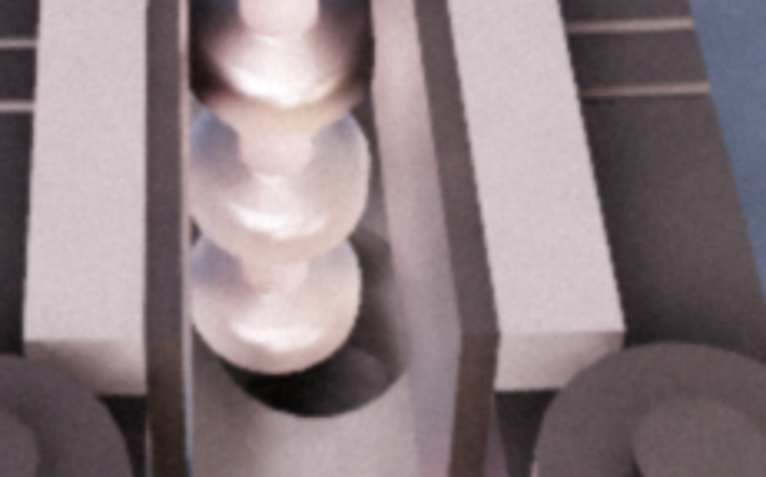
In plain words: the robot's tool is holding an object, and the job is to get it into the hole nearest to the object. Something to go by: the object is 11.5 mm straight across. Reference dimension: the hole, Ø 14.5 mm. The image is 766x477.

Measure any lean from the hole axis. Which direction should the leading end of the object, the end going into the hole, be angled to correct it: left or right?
right
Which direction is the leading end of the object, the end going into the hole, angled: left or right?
left
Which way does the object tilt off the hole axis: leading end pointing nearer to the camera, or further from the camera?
nearer
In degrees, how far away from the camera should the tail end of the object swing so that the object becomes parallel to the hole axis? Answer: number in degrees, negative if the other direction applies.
-8
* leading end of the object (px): (272, 299)
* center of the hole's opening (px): (313, 313)
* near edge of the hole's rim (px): (325, 417)
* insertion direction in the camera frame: [0.14, 0.47, 0.87]
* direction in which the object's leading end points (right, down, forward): [0.08, 0.59, 0.80]
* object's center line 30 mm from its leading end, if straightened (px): (250, 139)
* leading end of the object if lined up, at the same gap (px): (312, 302)
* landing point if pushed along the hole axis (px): (274, 309)
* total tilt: 9°
